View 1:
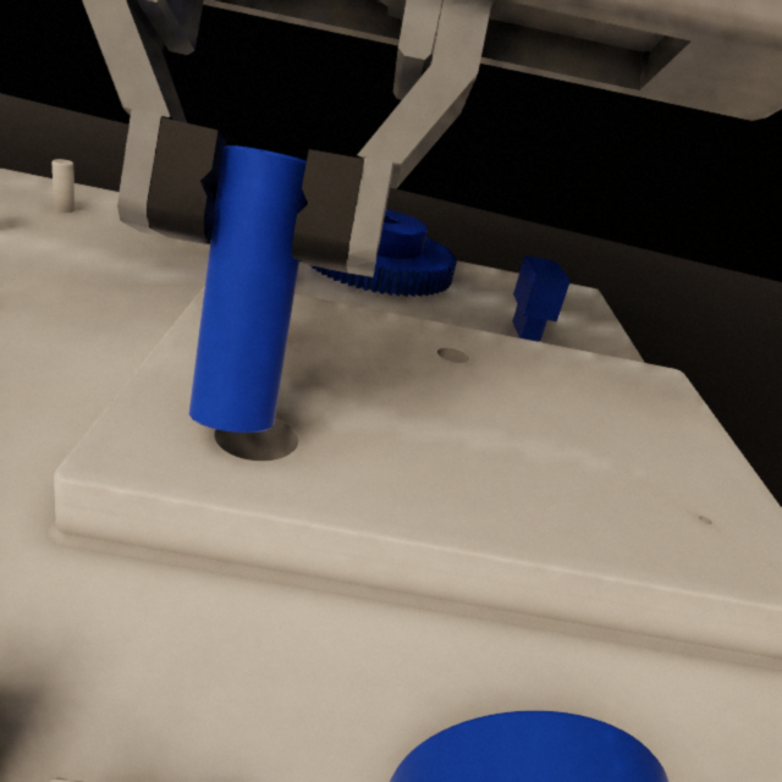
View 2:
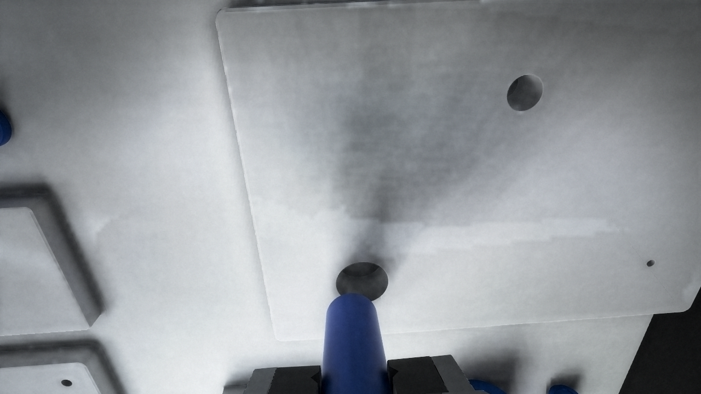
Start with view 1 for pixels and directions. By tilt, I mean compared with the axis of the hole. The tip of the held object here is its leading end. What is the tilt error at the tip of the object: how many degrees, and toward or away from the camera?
16.5° toward the camera
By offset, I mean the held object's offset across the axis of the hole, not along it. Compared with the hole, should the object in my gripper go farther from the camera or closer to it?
It should go farther from the camera.
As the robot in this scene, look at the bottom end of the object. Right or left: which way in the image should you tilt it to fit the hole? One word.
right
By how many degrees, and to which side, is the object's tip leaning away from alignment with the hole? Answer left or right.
1.8 degrees, left
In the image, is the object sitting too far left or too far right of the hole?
Left
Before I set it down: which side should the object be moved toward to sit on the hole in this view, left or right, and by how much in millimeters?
Right, 5.2 millimeters
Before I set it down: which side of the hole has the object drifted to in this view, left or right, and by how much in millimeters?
Left, 5.2 millimeters
